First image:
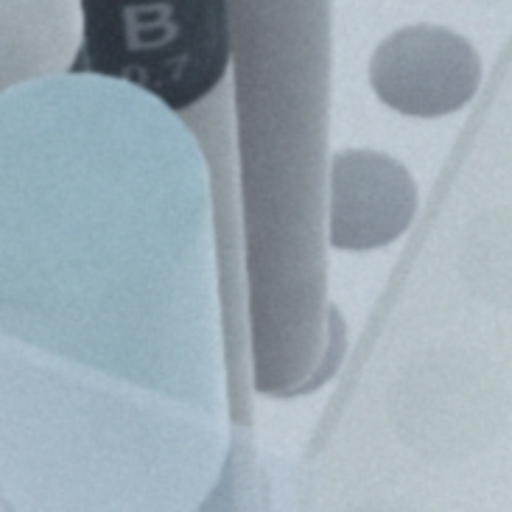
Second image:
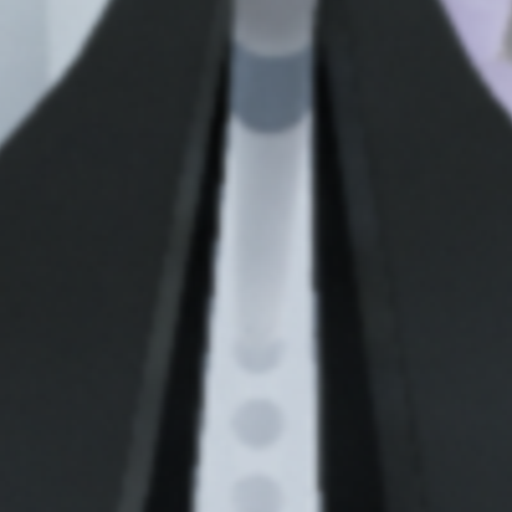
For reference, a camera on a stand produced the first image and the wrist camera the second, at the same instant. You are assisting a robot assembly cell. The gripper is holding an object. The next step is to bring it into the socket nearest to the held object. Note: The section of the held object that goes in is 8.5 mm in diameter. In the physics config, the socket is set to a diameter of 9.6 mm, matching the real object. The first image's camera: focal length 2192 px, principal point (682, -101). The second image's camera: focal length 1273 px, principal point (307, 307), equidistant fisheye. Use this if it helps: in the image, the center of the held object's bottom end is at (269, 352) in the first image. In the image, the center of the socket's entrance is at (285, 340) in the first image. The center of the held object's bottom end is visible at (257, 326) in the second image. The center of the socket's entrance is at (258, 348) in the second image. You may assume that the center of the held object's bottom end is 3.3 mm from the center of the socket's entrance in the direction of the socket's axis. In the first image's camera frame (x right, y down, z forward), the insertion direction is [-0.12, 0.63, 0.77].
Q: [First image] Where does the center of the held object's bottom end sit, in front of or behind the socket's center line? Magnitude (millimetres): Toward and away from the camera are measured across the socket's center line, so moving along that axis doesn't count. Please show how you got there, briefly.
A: The first image: bottom at (269, 352), socket at (285, 340)
The second image: bottom at (257, 326), socket at (258, 348)
Let g be the gap along the axis, d the offset away from the first image's camera, and s the offset to the right in the first image
s ≈ -1.2 mm
In the first image it looks -0.8 mm out along the axis: 0.47 g + 0.88 d + 0.01 s = -0.8
In the second image it looks 3.8 mm out along the axis: 0.32 g - 0.87 d - 0.38 s = 3.8
Solving: g = 3.3 mm, d = -2.6 mm
So: in front, 2.6 mm
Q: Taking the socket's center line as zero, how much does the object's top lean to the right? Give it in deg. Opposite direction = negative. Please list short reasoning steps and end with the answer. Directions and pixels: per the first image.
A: Bottom at (269, 352)
30 mm back along its center line: (266, 94)
If it were straight, that would be at (259, 133)
The difference has a component of 8.1 px to the right
At about 15.7 px/mm, that's 8.1 / 15.7 = 0.5 mm
Its top leans asin(0.5 / 30) = 1° that way, so its bottom points to the left
So: 1
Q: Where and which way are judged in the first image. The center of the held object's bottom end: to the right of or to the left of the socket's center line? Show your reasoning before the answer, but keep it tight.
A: Bottom at (269, 352), socket at (285, 340)
Gap along the axis ≈ 3.3 mm
Pushed straight in, it lands at (270, 372)
Its miss has a component of 15.9 px to the left
Scale that way ≈ 13.32 px/mm
Offset = 15.9 / 13.32 = 1.2 mm
So: left
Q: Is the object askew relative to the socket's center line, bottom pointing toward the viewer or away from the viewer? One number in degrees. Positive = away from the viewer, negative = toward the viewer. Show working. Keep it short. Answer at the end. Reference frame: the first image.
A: If it were straight, the object would be seen about 28° from end-on
It's seen about 33° from end-on
Its top leans 33 - 28 = 5° away from the viewer, so its bottom points toward the viewer
So: -5
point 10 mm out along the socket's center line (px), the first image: (283, 275)
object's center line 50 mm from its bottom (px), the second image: (262, 239)
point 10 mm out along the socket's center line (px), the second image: (257, 329)
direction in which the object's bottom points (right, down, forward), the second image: [-0.05, 0.26, 0.97]
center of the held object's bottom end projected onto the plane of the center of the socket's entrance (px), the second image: (257, 332)
